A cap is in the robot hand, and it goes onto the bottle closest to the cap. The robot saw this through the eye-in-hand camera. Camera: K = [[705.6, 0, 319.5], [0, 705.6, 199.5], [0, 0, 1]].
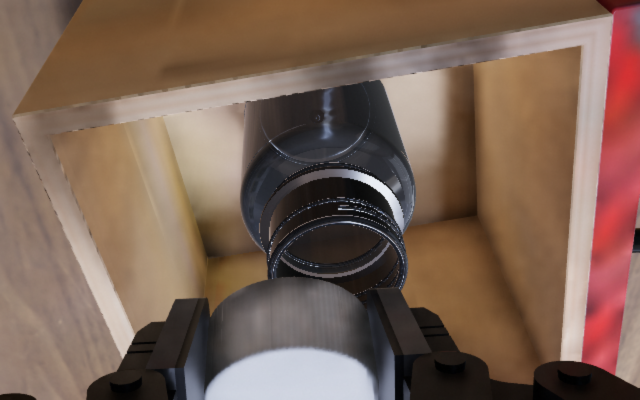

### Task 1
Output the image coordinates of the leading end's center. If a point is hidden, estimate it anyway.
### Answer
(289, 331)
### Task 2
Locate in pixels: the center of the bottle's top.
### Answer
(338, 275)
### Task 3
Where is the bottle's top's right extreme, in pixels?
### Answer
(409, 269)
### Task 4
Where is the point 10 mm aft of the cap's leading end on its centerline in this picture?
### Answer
(291, 368)
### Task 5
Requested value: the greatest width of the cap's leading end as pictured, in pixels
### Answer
163
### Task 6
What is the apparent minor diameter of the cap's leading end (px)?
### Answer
103
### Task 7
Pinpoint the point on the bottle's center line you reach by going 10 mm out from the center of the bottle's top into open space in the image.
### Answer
(342, 306)
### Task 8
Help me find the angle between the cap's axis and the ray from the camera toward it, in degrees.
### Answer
52
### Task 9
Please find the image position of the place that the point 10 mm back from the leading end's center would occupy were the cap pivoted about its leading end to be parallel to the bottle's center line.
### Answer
(290, 365)
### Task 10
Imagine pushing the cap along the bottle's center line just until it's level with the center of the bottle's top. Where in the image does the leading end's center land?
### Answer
(288, 304)
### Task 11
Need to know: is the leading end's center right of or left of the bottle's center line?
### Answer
Left
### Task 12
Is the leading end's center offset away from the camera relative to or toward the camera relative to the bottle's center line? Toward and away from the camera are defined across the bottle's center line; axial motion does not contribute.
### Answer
Away
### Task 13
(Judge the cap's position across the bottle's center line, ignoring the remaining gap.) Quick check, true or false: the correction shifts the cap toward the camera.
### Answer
True
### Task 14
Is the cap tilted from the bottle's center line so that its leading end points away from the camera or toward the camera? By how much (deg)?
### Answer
6° toward
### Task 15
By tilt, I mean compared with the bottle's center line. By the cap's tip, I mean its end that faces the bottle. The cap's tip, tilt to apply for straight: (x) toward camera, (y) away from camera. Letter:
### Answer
y
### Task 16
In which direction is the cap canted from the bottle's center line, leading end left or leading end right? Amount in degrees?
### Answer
0°
